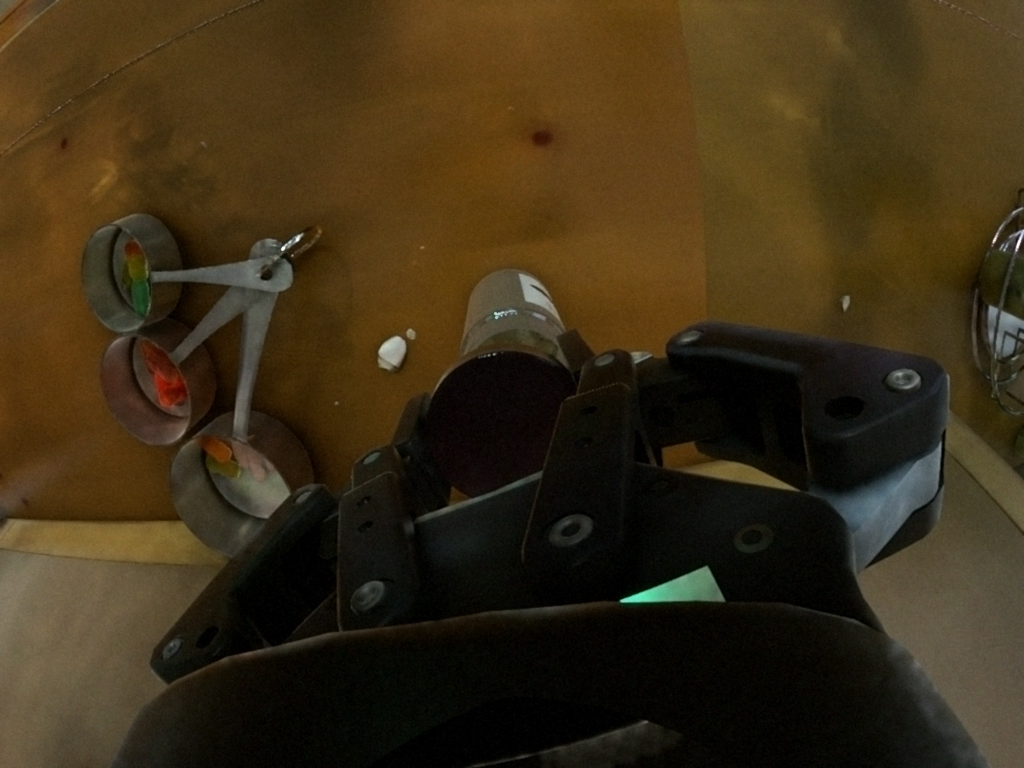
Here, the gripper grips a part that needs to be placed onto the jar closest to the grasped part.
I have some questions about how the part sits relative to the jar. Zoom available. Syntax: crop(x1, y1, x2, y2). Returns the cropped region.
crop(380, 290, 640, 550)
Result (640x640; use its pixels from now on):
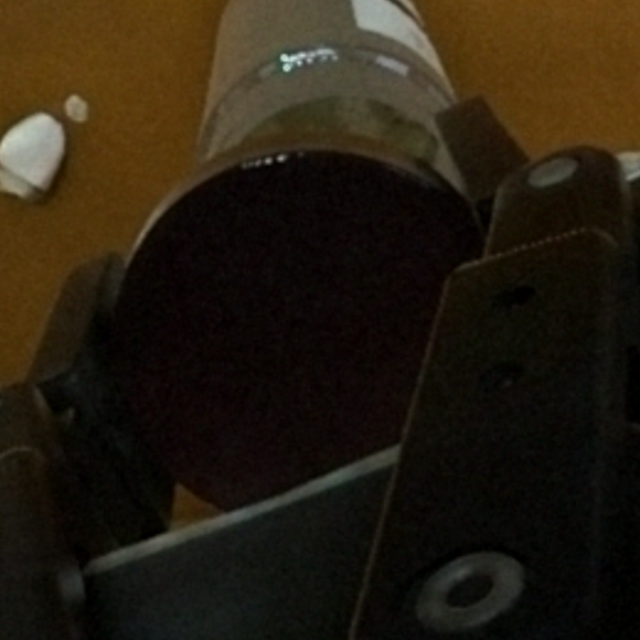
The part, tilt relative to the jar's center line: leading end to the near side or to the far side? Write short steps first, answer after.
If it were straight, the part would be seen about 28° from end-on
It's seen about 20° from end-on
Its tail end leans 28 - 20 = 8° to the near side, so its leading end points to the far side
=> far side
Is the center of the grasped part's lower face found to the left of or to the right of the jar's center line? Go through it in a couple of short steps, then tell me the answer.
Leading end at [315, 317], jar at [339, 214]
Gap along the axis ≈ 29.9 mm
Pushed straight on, it lands at [309, 213]
Its miss has a component of 29.8 px left
Scale that way ≈ 7.27 px/mm
Offset = 29.8 / 7.27 = 4.1 mm
=> left
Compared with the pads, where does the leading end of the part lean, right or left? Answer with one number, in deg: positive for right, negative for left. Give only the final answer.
0
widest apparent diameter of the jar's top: 279 px
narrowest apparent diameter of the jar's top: 252 px
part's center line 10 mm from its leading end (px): [314, 348]
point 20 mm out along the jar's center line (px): [346, 279]
